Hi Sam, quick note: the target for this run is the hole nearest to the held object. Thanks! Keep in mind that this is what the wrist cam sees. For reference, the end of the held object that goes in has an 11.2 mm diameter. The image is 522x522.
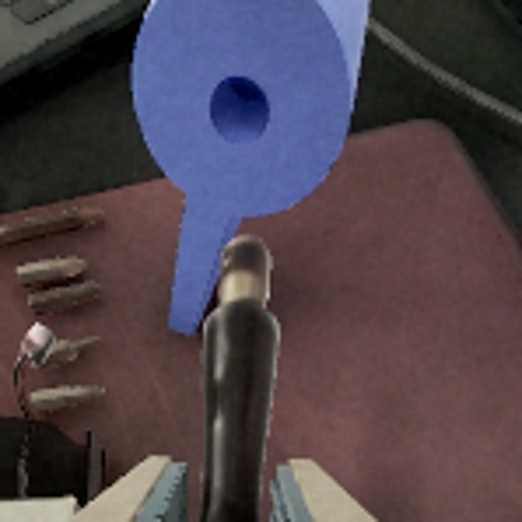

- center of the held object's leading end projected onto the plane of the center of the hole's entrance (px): (268, 157)
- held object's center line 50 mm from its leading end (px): (232, 438)
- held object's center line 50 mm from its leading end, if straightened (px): (202, 438)
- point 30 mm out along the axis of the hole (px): (214, 203)
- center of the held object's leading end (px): (246, 252)
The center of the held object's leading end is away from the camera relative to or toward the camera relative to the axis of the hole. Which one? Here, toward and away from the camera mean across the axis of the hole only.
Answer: away
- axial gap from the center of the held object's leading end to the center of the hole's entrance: 32.3 mm
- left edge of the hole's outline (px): (209, 101)
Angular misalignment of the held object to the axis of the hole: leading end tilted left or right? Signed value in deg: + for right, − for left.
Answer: -6
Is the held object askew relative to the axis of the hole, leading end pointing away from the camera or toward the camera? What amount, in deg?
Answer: away, 3°
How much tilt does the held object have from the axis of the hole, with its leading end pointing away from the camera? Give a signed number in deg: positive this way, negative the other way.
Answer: 3
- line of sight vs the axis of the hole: 31°
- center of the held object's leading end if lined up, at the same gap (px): (212, 210)
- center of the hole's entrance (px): (239, 112)
